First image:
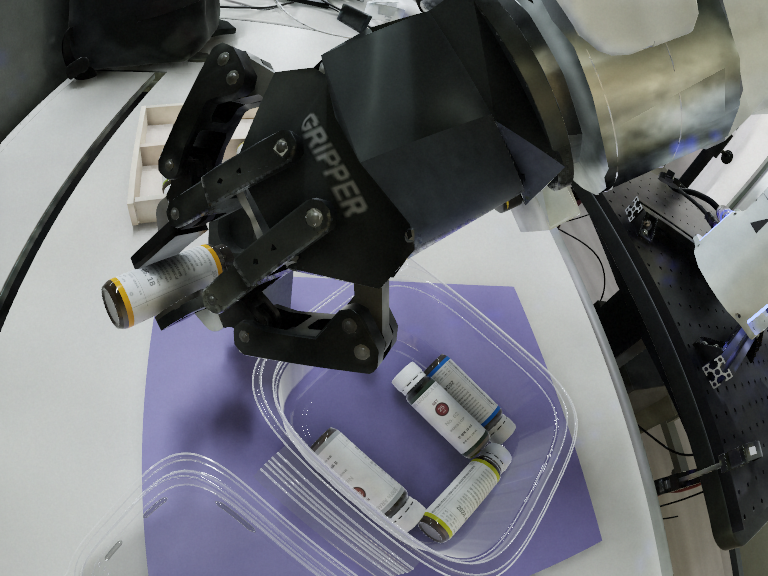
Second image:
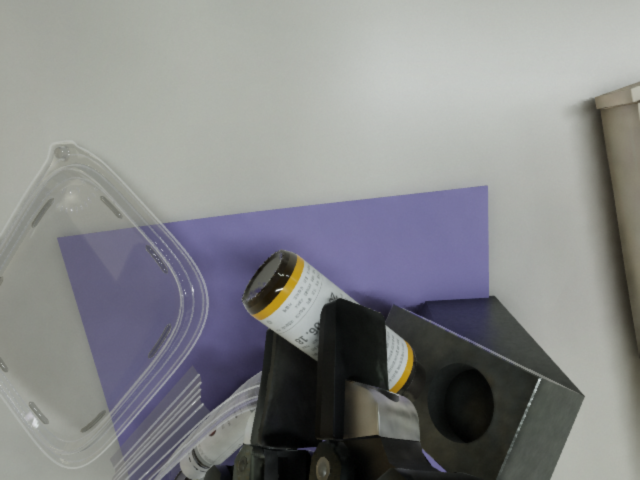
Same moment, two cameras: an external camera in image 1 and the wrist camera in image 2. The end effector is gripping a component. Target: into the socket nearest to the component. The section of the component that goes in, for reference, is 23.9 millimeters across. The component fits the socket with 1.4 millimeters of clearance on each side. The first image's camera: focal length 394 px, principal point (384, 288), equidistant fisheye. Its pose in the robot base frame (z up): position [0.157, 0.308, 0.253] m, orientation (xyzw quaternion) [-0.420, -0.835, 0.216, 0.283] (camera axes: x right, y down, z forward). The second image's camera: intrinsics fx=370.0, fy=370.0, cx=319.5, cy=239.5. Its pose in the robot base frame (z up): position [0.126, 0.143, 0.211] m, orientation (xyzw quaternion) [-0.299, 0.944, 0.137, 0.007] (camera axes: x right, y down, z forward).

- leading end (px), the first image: (225, 260)
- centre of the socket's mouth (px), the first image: (235, 230)
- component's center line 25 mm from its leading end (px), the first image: (187, 274)
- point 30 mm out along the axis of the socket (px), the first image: (198, 237)
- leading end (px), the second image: (406, 382)
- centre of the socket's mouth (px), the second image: (458, 401)
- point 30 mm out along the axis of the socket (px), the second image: (402, 384)
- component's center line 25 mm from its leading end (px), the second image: (360, 348)
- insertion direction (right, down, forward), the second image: [0.77, 0.39, 0.50]
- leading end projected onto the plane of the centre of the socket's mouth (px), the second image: (425, 388)
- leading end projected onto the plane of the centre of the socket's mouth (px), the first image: (238, 256)
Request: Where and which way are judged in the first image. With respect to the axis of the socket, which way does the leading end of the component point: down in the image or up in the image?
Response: up
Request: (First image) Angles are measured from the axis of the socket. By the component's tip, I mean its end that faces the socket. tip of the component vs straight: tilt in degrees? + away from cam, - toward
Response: -16.0°
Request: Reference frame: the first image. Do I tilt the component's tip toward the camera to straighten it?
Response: No.
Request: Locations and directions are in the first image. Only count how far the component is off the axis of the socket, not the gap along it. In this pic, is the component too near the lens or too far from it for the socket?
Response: Too far
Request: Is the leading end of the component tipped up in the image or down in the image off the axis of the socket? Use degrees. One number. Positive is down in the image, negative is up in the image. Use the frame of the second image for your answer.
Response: +15.5
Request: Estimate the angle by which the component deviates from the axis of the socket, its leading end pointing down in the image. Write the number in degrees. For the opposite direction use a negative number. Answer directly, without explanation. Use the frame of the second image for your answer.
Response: +15.5
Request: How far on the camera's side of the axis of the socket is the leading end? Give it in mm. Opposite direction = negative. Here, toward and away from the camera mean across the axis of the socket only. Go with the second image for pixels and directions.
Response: -15.0
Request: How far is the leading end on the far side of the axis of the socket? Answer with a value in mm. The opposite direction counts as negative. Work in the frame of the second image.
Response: +15.0
